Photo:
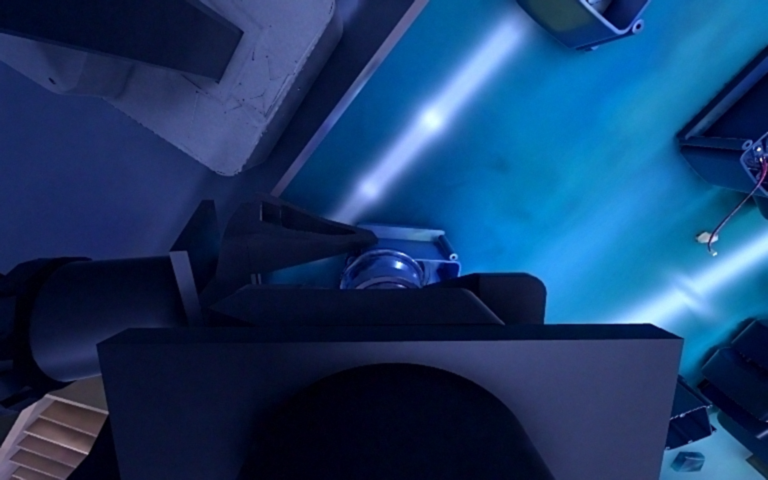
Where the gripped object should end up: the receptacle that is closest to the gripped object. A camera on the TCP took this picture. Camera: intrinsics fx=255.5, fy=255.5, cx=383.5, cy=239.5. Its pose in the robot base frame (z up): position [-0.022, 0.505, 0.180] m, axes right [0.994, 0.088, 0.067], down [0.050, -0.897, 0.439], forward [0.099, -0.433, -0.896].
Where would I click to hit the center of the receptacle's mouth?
[399, 294]
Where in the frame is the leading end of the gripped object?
[382, 284]
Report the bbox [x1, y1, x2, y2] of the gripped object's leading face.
[340, 247, 423, 315]
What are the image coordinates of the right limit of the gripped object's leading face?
[423, 277]
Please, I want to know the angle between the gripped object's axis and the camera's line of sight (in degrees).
36 degrees
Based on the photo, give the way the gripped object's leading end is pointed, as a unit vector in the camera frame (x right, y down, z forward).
[-0.07, -0.44, 0.89]
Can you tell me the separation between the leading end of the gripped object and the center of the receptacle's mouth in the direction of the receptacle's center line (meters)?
0.012 m
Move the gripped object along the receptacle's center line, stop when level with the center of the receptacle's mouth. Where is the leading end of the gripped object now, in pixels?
[381, 273]
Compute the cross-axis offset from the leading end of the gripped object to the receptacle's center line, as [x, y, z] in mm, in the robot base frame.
[14.3, -16.7, 0.0]
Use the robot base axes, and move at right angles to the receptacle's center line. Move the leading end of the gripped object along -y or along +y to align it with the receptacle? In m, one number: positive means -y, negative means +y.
+0.017
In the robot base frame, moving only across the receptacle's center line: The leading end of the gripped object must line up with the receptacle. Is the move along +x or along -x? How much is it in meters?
+x, 0.014 m
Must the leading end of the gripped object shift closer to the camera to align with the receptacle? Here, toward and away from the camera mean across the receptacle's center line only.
no
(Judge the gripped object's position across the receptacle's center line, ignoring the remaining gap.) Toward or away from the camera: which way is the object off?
Toward the camera
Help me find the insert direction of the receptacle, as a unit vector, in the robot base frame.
[0.00, 0.00, -1.00]
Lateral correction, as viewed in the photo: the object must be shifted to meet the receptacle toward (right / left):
Right
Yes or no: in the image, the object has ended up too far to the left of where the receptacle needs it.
Yes
